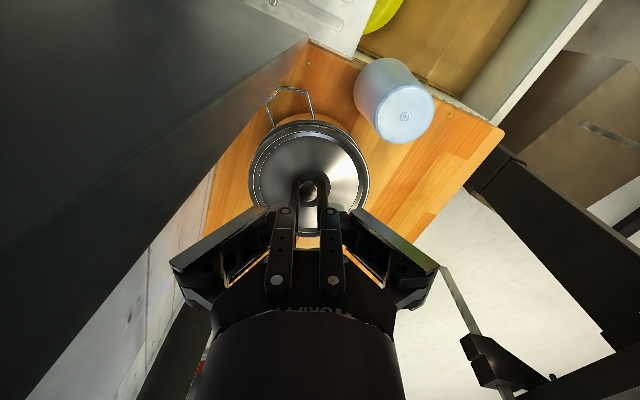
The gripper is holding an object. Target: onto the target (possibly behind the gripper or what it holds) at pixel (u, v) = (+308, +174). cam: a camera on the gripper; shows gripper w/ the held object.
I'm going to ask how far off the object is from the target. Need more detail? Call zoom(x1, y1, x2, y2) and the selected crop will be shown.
zoom(210, 60, 440, 290)
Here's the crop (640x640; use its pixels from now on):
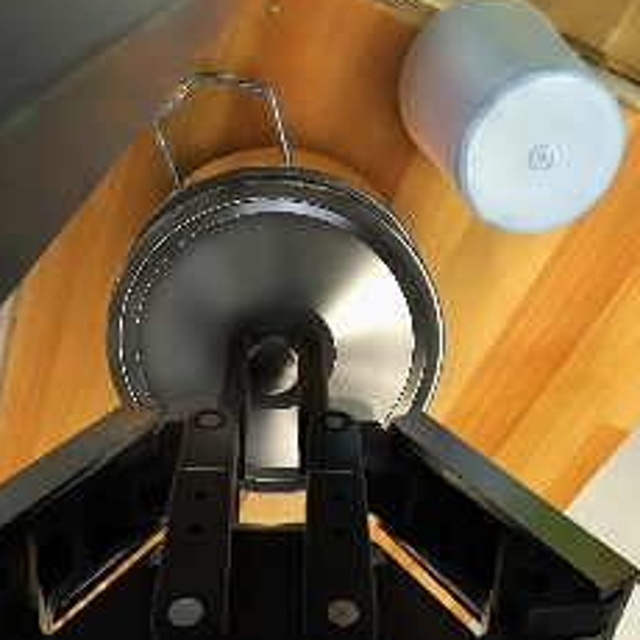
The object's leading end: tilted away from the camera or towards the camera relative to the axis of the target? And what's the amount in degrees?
Away, 10.1 deg
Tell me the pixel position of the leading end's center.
(275, 349)
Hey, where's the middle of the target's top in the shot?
(275, 318)
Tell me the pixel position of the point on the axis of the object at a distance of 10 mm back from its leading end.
(275, 363)
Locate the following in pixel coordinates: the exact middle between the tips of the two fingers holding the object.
(275, 367)
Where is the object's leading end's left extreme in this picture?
(108, 343)
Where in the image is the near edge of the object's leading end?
(282, 179)
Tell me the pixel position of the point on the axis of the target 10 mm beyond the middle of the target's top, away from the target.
(274, 335)
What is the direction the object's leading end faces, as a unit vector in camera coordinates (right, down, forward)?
[-0.01, -0.44, 0.90]
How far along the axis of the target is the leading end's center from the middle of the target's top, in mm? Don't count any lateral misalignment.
17.7 mm
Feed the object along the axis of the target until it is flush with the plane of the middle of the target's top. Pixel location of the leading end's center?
(276, 319)
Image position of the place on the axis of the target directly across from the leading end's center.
(274, 349)
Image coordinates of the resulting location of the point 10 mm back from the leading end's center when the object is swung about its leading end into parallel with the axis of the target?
(275, 369)
